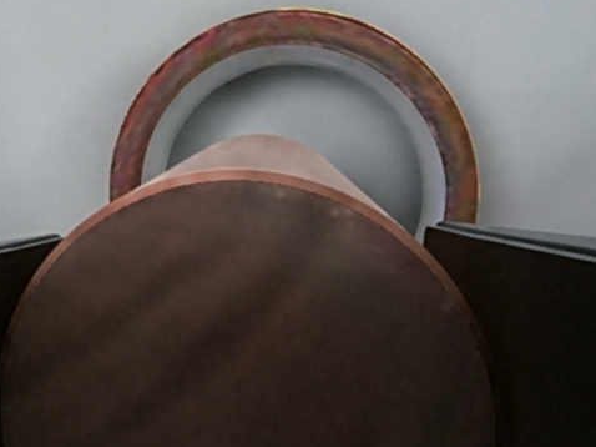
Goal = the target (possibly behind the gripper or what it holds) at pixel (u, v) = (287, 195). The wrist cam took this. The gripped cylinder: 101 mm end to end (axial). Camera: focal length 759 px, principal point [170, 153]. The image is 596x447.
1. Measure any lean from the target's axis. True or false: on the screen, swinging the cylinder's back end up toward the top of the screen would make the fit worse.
False
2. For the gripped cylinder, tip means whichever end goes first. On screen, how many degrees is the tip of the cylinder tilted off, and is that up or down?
4°, up
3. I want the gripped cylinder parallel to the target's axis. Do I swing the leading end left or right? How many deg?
right, 1°
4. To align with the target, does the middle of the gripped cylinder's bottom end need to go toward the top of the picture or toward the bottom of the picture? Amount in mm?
up, 7.0 mm
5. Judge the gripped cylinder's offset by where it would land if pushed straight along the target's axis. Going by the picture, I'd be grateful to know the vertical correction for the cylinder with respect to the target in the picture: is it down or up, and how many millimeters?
Up, 7.0 mm
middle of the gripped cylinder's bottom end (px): [258, 233]
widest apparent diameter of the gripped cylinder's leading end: 202 px
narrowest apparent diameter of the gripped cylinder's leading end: 197 px
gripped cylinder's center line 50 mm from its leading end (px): [250, 285]
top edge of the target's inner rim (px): [287, 43]
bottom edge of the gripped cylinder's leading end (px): [259, 332]
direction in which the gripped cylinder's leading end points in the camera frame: [0.14, -0.05, 0.99]
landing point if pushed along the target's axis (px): [263, 222]
